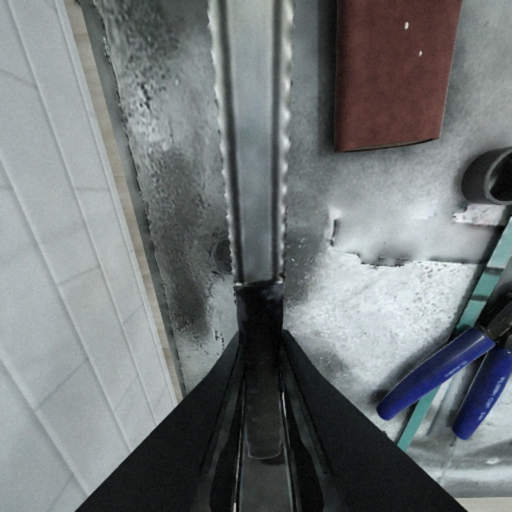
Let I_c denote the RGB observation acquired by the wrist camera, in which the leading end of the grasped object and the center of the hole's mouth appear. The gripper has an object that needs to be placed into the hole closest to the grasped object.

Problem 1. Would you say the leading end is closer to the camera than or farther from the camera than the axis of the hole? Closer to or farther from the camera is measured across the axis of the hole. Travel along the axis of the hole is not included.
Closer
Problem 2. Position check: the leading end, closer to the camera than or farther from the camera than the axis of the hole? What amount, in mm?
8 mm closer
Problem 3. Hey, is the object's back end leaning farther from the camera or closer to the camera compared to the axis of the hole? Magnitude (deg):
6° closer
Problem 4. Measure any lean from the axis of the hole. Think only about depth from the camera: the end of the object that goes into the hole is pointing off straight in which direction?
Away from the camera
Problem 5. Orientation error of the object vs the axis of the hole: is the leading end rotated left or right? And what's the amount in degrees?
0°
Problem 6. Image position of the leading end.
(264, 453)
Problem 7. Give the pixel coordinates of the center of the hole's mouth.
(276, 453)
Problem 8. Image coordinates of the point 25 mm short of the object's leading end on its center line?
(263, 433)
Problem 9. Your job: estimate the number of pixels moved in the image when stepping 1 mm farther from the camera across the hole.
1.9
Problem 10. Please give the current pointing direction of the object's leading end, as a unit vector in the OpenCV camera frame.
[0.03, 0.91, 0.41]
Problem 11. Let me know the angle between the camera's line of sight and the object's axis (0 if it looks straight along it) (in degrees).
20
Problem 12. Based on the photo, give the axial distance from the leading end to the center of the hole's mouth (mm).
15
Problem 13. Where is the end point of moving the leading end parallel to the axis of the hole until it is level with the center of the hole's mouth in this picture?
(264, 467)
